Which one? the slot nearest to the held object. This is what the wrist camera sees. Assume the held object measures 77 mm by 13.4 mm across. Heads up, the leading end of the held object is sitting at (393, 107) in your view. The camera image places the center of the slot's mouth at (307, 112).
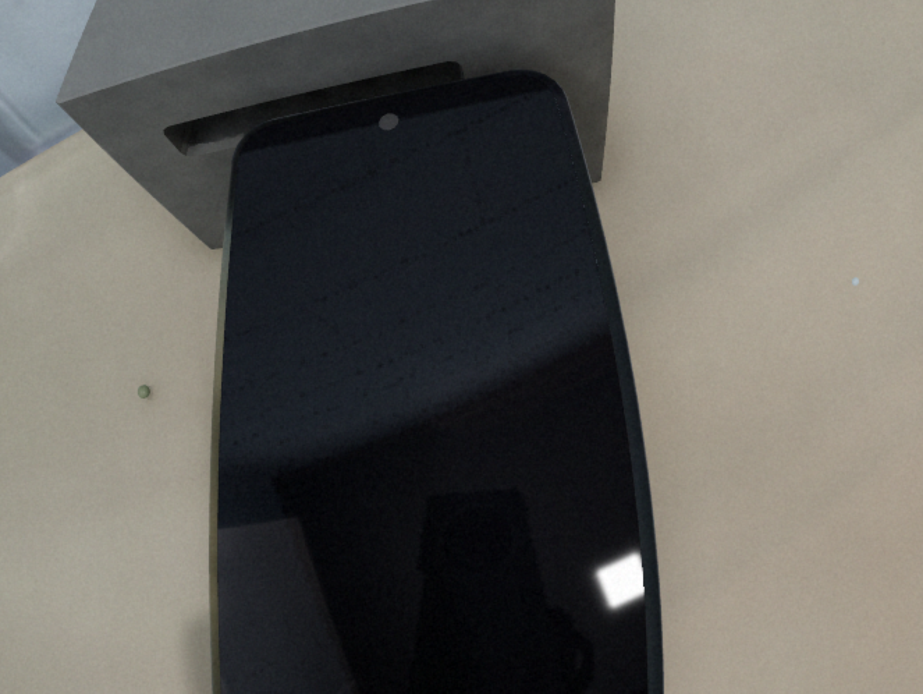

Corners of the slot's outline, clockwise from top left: (158, 128), (460, 58), (468, 97), (185, 158)
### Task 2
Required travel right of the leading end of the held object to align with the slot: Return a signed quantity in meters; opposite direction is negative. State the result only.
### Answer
-0.0205
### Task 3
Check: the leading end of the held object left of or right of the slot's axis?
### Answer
Right
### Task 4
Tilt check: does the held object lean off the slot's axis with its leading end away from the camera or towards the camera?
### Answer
Towards
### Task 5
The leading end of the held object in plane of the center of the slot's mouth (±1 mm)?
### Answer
No
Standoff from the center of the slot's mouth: 0.0041 m
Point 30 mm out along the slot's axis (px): (304, 220)
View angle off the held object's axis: 52°
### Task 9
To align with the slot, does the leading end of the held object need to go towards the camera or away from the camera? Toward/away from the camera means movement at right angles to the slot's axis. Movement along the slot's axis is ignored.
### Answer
Away
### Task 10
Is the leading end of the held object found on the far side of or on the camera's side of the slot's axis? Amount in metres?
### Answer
Camera's side, 0.0060 m
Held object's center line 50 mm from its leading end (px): (408, 317)
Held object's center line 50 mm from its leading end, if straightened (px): (410, 314)
